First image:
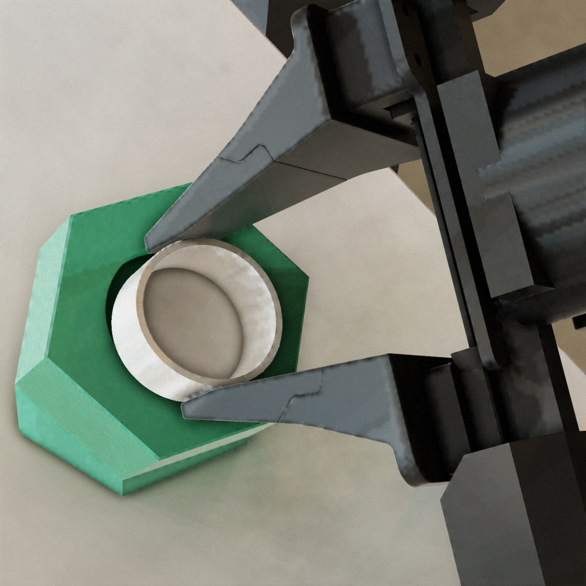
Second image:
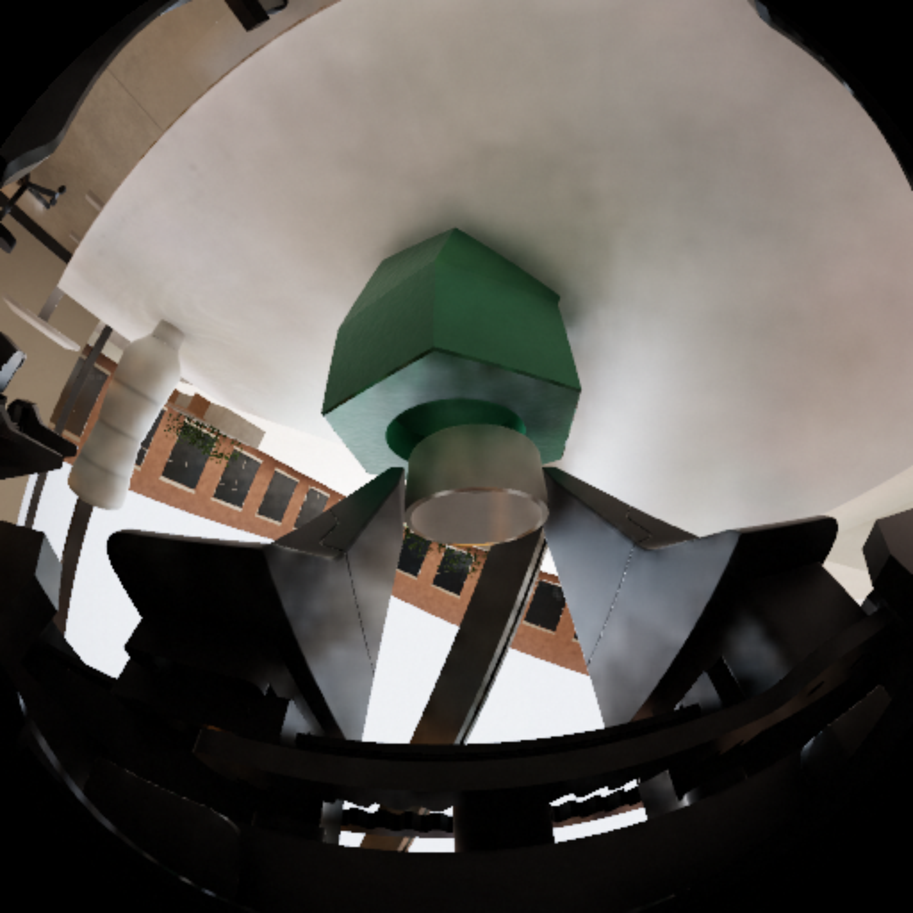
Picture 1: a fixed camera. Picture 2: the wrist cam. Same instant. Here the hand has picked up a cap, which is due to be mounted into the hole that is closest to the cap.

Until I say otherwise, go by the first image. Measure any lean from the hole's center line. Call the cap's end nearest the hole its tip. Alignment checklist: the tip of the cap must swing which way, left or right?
right
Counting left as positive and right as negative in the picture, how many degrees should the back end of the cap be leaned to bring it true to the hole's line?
5.6°
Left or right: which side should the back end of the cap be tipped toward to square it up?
Left
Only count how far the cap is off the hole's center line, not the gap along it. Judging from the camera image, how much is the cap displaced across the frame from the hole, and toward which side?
2.3 mm toward the left
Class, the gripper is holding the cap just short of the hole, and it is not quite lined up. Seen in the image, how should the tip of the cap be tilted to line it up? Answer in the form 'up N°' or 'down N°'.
up 3.2°
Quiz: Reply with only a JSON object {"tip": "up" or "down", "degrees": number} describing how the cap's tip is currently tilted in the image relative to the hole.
{"tip": "down", "degrees": 3.2}
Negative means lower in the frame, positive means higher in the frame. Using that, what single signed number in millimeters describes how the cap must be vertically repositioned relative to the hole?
+6.1 mm
